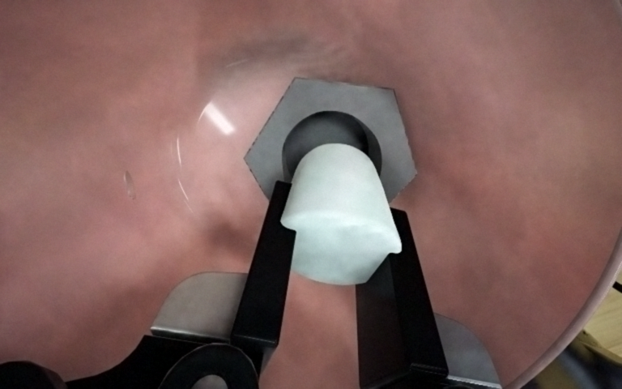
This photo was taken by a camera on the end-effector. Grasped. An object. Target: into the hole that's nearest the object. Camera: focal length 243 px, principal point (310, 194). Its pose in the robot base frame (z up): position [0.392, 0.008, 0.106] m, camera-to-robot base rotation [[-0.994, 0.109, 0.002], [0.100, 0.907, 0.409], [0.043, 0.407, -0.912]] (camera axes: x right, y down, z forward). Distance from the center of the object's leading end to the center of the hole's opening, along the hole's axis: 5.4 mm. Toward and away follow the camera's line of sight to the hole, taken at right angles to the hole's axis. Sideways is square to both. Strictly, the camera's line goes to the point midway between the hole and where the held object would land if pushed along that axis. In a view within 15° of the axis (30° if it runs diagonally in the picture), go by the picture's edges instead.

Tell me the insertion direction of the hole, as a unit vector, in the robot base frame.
[0.00, 0.00, -1.00]

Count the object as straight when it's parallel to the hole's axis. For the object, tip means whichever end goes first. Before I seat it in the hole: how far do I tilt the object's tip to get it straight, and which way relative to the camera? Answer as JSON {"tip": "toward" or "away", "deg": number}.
{"tip": "away", "deg": 13}

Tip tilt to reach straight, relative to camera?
13° away from the camera.

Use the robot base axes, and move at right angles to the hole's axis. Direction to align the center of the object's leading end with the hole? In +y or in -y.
-y

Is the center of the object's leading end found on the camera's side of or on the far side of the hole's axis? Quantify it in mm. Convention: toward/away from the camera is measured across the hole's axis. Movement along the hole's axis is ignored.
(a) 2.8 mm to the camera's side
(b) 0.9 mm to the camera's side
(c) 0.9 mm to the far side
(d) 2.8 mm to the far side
d

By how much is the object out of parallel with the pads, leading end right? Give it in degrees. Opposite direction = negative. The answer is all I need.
0

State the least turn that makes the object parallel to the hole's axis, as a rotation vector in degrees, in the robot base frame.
[16, -9, 0]

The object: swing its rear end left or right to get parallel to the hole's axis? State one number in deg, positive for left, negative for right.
-13

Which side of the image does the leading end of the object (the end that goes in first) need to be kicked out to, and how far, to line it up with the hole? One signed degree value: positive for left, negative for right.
13°
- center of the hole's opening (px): (333, 166)
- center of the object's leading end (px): (335, 180)
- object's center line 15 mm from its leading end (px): (335, 213)
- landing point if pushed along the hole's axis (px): (333, 175)
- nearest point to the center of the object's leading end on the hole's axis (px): (335, 172)
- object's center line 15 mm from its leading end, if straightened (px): (343, 200)
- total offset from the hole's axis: 2.9 mm
